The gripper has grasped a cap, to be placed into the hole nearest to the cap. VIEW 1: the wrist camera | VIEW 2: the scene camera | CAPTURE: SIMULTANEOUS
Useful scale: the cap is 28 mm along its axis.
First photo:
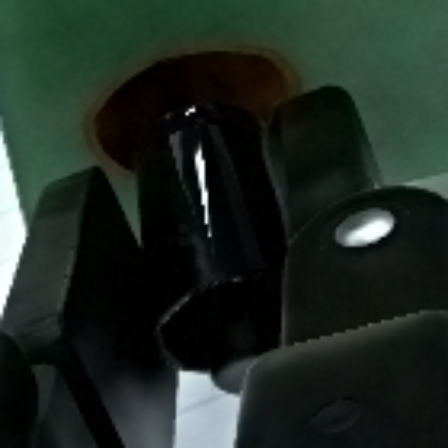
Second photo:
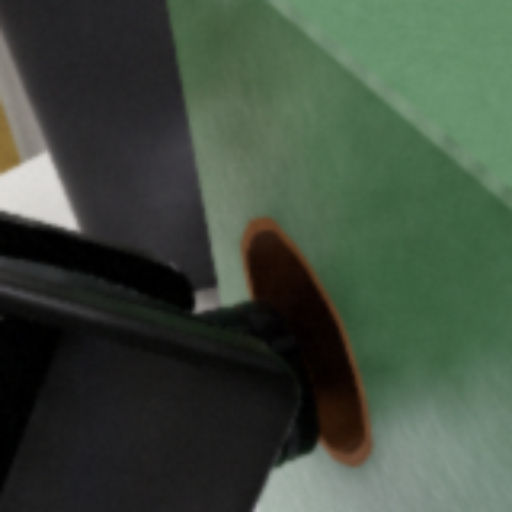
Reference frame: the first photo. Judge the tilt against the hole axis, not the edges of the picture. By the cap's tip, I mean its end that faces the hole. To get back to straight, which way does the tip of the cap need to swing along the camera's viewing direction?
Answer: Toward the camera
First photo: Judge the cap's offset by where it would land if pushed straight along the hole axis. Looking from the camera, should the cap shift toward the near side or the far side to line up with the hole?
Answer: Near side
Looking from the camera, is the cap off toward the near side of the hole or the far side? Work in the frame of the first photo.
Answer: Far side
